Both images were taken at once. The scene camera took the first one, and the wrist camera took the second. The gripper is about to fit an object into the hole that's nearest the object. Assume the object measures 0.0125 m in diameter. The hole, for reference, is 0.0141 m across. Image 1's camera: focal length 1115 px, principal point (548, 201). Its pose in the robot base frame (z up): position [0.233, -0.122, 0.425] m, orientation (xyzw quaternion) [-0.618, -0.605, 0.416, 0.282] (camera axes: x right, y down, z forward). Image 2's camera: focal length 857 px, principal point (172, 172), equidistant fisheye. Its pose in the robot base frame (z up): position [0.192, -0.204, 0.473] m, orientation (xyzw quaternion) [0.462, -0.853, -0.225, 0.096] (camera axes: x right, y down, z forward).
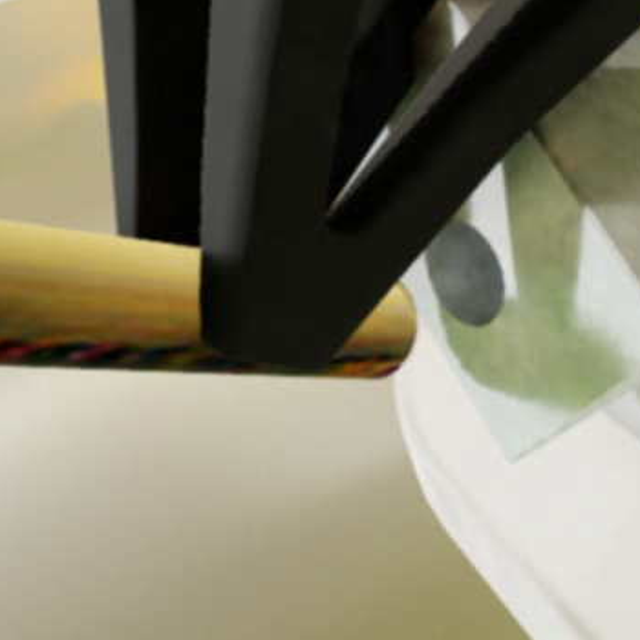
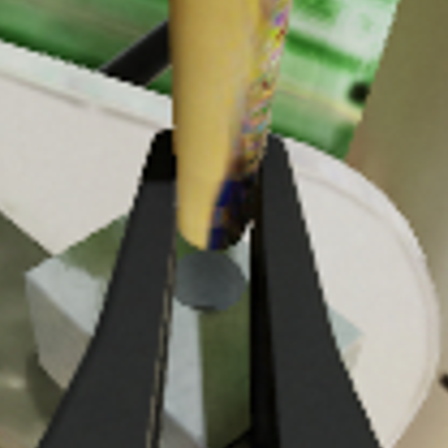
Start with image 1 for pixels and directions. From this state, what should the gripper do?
Tilt the object's tail end 20.0° toward the bottom of the picture and 13.5° further from the camera, pivoting on its leading end. Shift the object 2.2 mm toward the top of the picture and 1.7 mm nearer to the camera. Then push it straight in.
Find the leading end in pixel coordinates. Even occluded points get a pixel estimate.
(383, 326)
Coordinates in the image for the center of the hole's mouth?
(464, 273)
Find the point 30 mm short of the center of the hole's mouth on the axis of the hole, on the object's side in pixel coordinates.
(266, 355)
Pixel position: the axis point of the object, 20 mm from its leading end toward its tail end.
(249, 314)
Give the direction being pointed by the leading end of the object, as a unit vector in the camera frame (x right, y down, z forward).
[0.59, 0.15, 0.79]
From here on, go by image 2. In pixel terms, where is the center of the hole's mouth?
(206, 280)
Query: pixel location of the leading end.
(213, 218)
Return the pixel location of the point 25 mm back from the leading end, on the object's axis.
(217, 157)
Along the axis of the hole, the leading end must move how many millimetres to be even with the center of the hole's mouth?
13.4 mm
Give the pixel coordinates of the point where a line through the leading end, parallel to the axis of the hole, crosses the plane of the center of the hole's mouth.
(208, 269)
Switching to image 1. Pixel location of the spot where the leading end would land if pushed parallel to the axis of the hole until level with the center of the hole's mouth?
(463, 292)
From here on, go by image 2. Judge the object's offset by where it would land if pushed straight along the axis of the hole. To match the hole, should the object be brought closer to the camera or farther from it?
Closer
